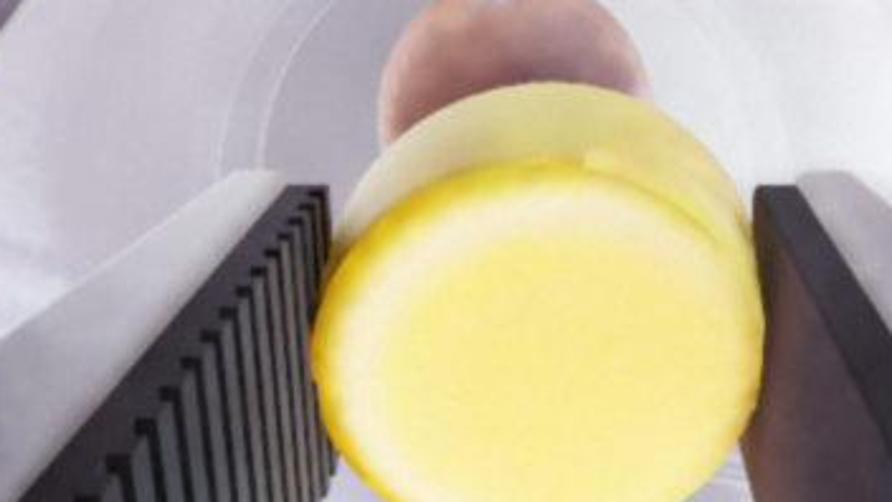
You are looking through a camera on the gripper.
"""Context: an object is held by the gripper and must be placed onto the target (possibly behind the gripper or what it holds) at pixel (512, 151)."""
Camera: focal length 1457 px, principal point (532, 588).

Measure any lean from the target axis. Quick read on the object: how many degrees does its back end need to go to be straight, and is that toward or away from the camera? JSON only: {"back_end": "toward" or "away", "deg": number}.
{"back_end": "toward", "deg": 7}
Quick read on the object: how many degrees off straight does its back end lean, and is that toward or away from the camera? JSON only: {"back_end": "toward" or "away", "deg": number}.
{"back_end": "away", "deg": 7}
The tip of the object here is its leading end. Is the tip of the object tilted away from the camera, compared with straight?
No
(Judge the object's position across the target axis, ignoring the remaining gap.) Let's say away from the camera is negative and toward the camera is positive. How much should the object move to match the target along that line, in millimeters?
+4.4 mm
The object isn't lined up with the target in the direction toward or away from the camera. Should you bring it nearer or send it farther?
Nearer
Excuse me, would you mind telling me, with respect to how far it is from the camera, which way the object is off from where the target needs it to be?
Too far from the camera
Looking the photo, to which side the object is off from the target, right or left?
Right
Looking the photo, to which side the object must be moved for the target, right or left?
Left
